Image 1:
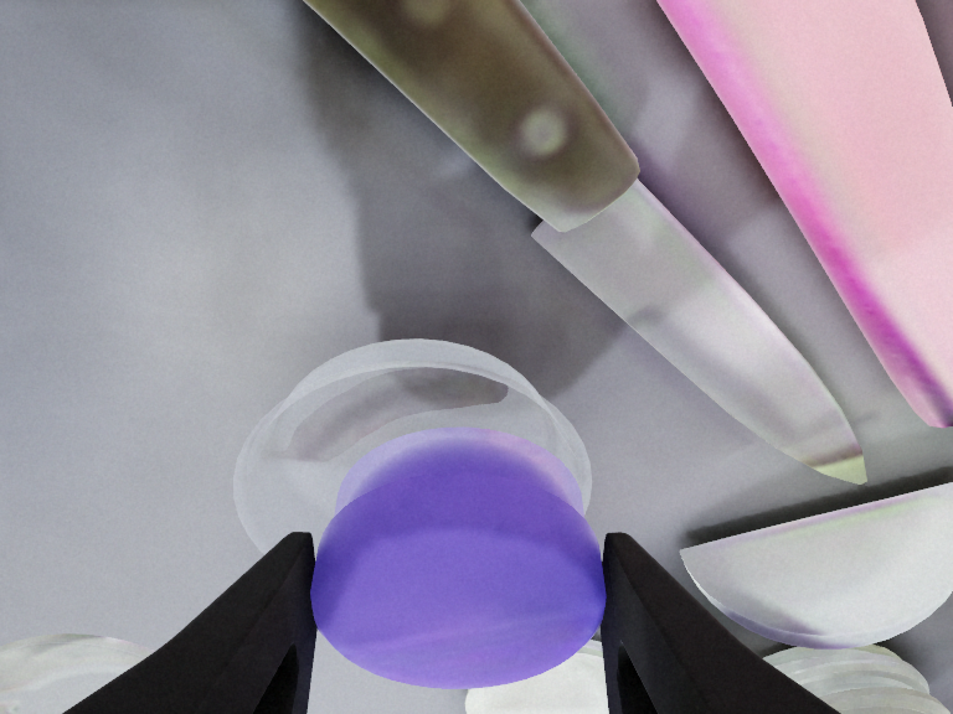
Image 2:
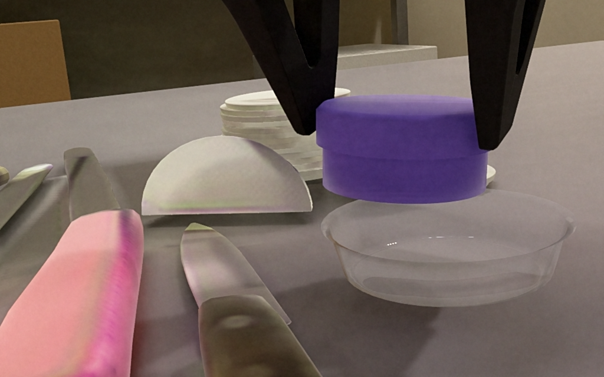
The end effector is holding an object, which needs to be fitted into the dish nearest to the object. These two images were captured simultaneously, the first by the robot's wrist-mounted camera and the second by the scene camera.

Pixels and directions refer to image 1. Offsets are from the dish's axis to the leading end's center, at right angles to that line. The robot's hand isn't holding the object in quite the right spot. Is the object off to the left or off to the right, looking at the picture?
It's off to the right.

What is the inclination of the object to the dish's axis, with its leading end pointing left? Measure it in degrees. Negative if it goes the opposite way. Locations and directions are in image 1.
-3.2

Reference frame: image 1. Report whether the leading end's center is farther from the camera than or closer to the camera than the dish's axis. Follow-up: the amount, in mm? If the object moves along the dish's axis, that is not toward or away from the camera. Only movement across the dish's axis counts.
closer, 8.3 mm

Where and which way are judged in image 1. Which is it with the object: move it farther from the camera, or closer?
Move it farther from the camera, 8.3 mm.

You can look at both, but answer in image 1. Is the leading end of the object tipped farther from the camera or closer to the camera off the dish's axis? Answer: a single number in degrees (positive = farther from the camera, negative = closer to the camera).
-2.4

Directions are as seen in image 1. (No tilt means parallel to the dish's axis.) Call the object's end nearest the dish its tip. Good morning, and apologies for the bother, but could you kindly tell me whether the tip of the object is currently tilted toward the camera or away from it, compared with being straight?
Toward
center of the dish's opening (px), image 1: [415, 498]
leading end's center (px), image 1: [459, 512]
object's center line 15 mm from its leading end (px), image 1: [458, 597]
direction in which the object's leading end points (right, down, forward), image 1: [0.00, -0.65, 0.76]
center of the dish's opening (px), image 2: [444, 220]
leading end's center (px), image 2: [403, 183]
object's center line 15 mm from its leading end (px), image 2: [404, 119]
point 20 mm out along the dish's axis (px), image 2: [442, 138]
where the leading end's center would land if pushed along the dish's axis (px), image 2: [404, 227]
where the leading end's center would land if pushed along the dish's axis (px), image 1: [456, 461]

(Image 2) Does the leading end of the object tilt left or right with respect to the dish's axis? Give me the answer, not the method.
left
